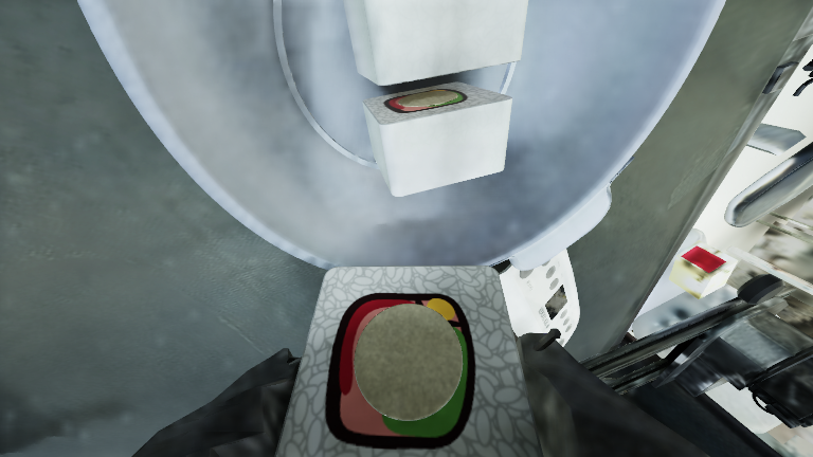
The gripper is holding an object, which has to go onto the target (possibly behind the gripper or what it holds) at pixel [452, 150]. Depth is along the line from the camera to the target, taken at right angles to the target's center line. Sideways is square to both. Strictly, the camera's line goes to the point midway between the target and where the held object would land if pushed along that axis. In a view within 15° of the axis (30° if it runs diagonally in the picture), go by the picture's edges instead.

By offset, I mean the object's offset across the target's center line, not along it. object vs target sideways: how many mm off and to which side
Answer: 19.8 mm, left
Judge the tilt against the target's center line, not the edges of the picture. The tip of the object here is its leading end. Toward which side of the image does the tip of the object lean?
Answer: Right
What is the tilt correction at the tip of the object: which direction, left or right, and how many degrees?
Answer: Left, 21°
